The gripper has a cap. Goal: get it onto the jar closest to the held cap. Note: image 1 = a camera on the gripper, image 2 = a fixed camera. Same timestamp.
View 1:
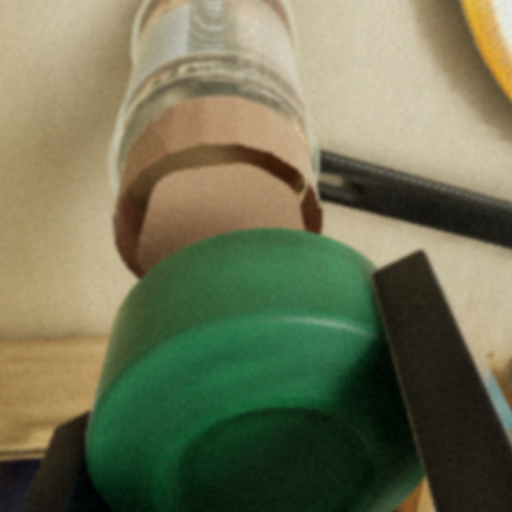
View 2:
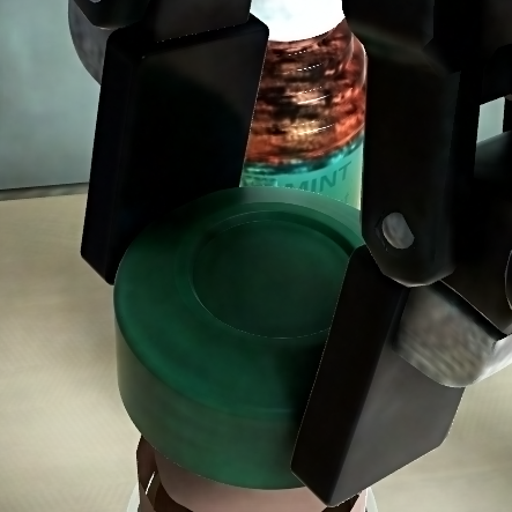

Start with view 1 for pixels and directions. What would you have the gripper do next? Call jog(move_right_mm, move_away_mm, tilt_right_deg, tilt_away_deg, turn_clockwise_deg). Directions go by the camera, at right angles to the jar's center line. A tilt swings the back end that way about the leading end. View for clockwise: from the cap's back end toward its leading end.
jog(-5.0, 0.4, 0, 4, 0)
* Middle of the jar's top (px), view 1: [221, 236]
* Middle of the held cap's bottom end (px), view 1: [260, 347]
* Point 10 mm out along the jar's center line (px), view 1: [222, 278]
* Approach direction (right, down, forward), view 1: [-0.10, -0.49, 0.86]
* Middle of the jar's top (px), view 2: [254, 449]
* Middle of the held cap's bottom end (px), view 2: [265, 370]
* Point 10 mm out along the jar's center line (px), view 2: [254, 407]
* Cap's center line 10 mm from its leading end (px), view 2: [270, 320]
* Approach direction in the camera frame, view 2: [-0.06, 0.75, 0.66]
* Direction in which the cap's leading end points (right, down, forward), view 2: [-0.12, 0.75, 0.65]
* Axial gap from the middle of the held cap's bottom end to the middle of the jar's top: 24.0 mm
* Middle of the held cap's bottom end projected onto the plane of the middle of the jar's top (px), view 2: [262, 475]
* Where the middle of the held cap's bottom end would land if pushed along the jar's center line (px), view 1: [251, 233]

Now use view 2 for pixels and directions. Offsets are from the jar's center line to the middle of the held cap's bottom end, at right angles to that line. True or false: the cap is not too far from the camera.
True

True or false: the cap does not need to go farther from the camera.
False
